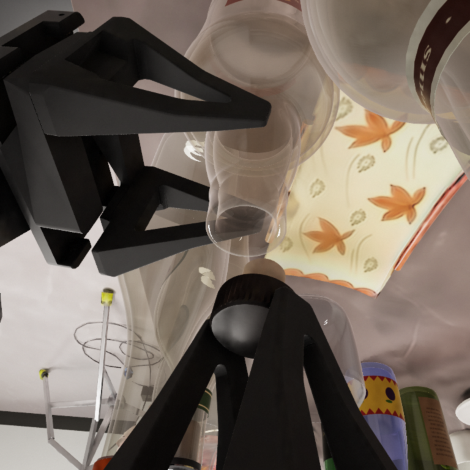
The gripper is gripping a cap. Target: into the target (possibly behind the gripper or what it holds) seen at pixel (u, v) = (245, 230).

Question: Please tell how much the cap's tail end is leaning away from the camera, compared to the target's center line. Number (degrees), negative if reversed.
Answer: -6
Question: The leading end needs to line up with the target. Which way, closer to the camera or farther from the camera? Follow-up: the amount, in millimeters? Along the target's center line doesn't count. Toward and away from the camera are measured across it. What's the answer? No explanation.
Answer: 8 mm closer
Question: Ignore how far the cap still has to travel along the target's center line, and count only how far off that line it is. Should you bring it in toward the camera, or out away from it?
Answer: In toward the camera
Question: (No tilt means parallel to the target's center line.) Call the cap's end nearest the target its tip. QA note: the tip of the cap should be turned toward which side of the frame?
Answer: Left
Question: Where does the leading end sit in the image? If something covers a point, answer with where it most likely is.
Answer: (264, 272)
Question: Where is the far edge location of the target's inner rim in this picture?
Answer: (245, 251)
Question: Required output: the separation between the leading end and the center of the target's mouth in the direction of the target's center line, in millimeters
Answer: 13
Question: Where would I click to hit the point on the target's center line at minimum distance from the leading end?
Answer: (243, 256)
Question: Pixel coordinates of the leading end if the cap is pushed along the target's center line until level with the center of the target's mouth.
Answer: (265, 246)
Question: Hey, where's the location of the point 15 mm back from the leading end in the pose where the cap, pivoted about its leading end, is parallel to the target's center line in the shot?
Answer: (263, 307)
